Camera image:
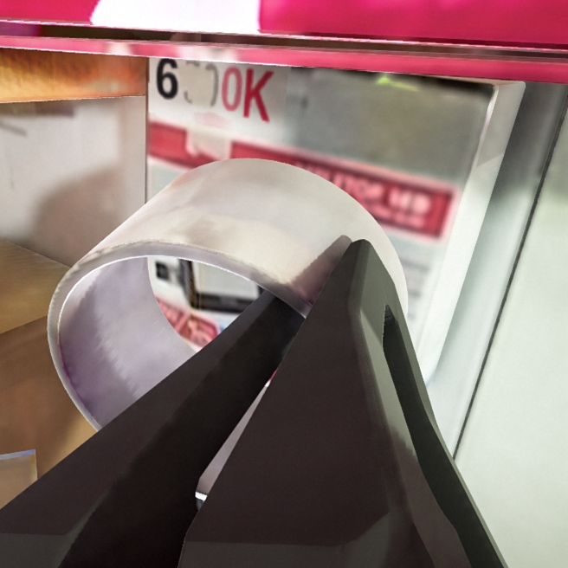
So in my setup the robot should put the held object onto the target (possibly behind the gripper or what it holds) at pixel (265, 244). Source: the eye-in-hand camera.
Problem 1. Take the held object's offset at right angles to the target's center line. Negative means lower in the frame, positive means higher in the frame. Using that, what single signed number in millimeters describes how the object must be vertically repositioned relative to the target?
+12.7 mm
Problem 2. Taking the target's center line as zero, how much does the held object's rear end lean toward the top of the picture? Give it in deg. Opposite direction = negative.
-18.0
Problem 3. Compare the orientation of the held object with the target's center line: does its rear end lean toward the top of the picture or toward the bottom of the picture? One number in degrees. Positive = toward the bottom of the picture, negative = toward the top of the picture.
18.0
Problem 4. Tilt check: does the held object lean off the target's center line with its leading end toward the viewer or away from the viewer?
away
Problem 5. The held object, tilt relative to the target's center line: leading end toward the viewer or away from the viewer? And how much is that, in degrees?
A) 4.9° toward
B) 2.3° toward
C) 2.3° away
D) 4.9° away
D
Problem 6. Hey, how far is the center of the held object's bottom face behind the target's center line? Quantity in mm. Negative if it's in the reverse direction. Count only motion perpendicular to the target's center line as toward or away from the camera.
-3.7
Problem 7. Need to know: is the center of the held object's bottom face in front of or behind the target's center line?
in front
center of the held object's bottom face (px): (262, 293)
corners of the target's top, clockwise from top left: (143, 38), (498, 81), (389, 453), (142, 329)
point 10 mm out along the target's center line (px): (246, 252)
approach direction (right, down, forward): [0.59, -0.33, 0.74]
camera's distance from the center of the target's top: 16.5 cm
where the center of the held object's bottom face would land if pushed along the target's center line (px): (292, 276)
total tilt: 18.7°
